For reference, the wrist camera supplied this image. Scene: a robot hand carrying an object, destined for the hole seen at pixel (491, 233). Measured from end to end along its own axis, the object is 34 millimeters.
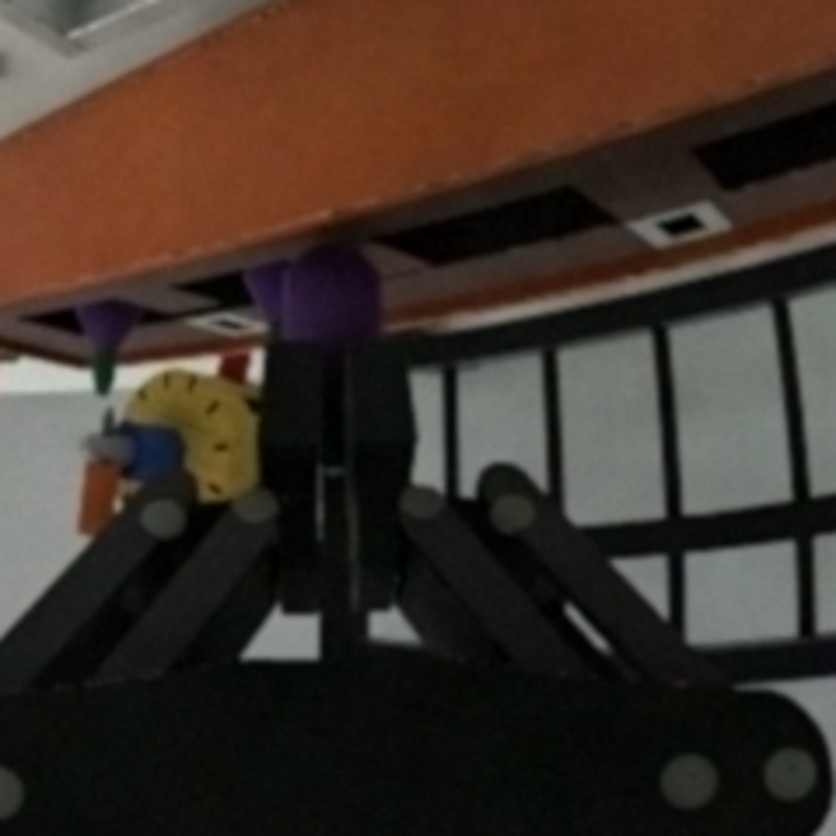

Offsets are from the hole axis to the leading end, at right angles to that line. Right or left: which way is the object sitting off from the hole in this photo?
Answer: left

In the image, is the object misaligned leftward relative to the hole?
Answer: Yes

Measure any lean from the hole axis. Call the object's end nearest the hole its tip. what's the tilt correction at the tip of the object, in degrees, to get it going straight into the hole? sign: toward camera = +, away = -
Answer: +12°

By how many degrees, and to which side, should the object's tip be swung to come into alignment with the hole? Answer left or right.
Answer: 2 degrees, right

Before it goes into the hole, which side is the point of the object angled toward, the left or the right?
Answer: It's angled toward the left.
